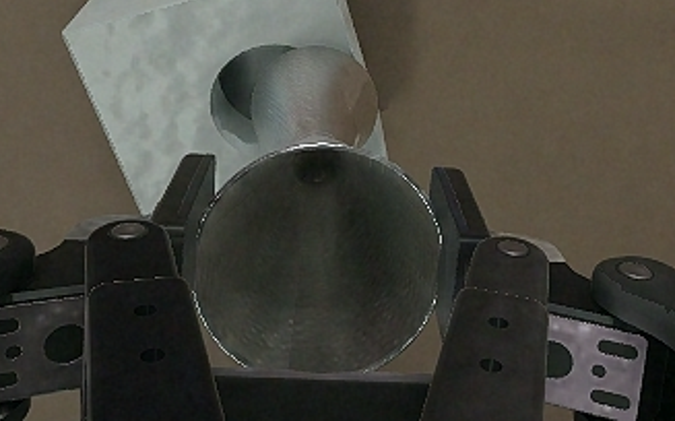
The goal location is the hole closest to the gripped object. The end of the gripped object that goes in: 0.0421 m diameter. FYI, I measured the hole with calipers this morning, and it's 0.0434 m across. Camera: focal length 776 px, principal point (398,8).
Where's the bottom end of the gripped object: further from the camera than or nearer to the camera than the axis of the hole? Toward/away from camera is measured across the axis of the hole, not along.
nearer
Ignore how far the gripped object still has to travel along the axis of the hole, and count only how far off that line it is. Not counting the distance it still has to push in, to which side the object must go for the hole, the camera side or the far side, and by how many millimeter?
To the far side, 1 mm.
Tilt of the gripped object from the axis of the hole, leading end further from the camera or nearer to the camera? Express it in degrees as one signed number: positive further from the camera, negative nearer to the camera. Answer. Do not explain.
12
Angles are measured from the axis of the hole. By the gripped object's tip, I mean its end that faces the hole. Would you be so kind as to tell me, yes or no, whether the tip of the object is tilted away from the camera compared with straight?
Yes
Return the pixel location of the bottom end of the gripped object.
(315,107)
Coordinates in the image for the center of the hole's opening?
(275,104)
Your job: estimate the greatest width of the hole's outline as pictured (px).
130
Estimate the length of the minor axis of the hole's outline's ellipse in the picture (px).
116
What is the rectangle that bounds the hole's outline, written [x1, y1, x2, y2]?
[210, 44, 339, 160]
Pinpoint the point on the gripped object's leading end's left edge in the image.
(251,105)
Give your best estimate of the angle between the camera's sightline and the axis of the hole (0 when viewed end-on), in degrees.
26
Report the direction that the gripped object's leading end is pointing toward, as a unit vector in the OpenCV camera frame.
[-0.11, -0.13, 0.98]
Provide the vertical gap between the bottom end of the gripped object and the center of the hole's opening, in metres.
0.005
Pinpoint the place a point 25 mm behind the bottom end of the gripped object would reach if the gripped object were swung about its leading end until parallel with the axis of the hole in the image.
(315,144)
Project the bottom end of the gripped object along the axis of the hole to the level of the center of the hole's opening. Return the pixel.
(314,101)
